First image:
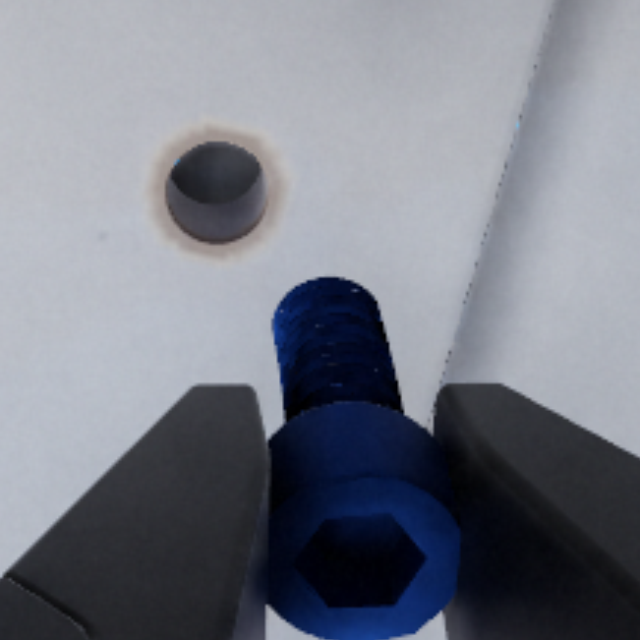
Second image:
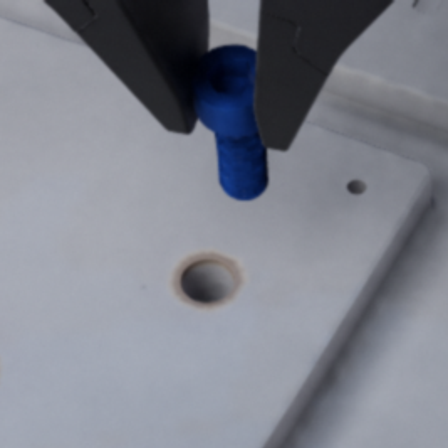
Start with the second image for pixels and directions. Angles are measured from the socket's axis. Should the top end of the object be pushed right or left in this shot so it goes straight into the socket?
Right.
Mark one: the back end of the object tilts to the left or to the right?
left
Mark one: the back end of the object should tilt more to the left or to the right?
right
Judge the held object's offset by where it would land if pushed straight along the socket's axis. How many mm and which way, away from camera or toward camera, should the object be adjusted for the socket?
2 mm away from the camera.
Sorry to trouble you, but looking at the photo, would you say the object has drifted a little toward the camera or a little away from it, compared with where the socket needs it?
toward
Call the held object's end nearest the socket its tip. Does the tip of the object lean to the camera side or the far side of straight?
It leans to the far side, by 6°.
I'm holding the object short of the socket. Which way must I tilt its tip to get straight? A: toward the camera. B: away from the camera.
A
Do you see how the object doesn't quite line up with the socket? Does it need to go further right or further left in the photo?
It needs to go further left.
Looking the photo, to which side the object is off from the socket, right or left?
Right
